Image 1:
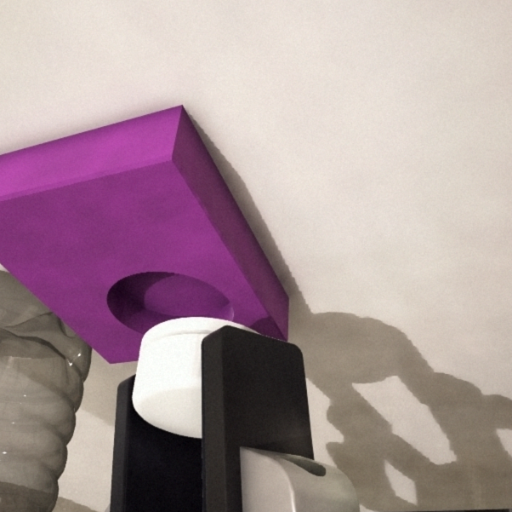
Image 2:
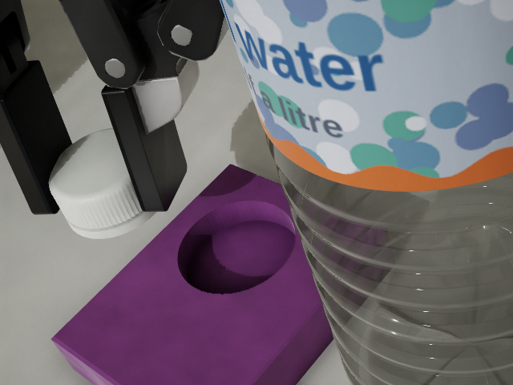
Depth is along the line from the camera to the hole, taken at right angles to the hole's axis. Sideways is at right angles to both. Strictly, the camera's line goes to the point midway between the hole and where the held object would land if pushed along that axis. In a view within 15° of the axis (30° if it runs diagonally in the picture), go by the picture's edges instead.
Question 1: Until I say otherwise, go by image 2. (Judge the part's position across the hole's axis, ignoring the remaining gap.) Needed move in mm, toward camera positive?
12.0 mm
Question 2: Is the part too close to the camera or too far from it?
Too far
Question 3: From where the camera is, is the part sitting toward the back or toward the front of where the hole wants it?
back
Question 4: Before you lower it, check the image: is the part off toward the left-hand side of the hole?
Yes
